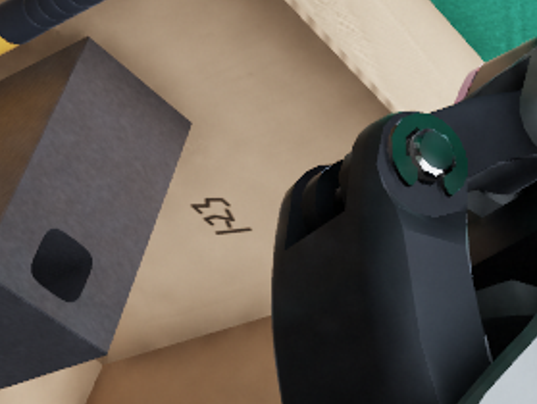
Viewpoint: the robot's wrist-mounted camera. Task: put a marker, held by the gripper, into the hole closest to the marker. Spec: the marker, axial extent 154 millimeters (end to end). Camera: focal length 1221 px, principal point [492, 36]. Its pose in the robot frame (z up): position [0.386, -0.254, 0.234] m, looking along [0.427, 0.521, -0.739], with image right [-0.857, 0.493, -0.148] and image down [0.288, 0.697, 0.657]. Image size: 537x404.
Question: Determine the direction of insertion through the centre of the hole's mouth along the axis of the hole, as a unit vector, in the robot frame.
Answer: [1.00, 0.07, 0.00]

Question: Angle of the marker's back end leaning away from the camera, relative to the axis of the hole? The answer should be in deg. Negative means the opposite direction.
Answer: -27

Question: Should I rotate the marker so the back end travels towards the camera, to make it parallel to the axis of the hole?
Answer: no

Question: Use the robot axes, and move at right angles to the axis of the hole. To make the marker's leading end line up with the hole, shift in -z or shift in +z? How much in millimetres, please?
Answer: +z, 0.4 mm

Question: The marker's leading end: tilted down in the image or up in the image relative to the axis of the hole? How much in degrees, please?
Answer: 0°

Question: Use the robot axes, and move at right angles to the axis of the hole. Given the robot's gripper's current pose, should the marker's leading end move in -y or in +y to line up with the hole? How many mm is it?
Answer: -y, 0.7 mm

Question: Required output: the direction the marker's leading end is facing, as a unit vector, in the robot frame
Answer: [0.87, 0.33, -0.37]

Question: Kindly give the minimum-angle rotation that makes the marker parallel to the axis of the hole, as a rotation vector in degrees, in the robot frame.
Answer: [2, -22, -16]

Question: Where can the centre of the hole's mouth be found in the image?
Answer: [62, 265]

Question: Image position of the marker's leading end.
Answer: [482, 106]

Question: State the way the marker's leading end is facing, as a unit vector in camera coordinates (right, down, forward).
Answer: [-0.52, 0.24, 0.82]

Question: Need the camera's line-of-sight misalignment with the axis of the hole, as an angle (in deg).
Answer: 41°

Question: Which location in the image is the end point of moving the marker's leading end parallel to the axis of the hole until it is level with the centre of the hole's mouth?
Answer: [65, 265]

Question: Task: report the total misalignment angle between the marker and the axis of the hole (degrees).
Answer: 27°
